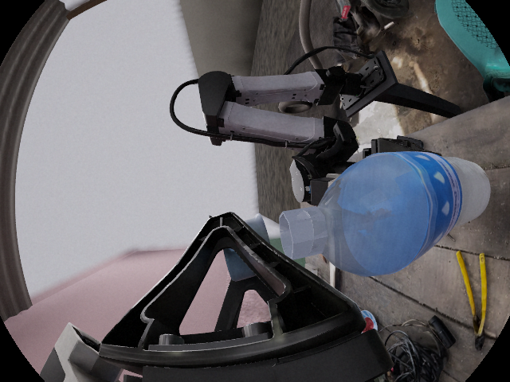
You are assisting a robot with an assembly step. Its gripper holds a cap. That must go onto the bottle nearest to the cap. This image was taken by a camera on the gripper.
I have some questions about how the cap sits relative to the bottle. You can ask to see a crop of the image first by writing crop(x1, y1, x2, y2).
crop(200, 200, 300, 300)
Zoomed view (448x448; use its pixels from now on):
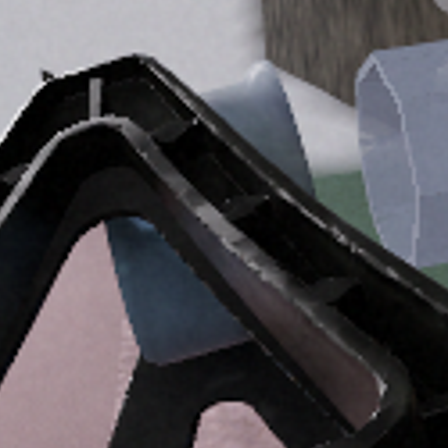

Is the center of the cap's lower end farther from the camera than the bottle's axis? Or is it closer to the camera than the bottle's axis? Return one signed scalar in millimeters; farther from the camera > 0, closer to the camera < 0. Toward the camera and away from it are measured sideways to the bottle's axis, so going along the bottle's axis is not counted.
-2.2

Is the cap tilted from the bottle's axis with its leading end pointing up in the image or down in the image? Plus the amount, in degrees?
Up, 5.4°

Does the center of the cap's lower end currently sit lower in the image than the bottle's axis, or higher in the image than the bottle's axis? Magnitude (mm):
Lower, 2.1 mm
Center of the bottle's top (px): [383, 164]
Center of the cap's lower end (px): [296, 195]
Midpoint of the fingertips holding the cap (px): [156, 197]
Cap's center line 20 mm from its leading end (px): [129, 232]
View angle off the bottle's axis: 76.9°
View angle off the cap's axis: 83.5°
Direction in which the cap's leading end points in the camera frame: [0.97, -0.20, 0.12]
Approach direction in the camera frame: [0.99, -0.11, 0.11]
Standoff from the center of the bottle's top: 11.4 mm
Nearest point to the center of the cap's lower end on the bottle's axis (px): [291, 178]
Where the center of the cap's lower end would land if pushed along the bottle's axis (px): [389, 180]
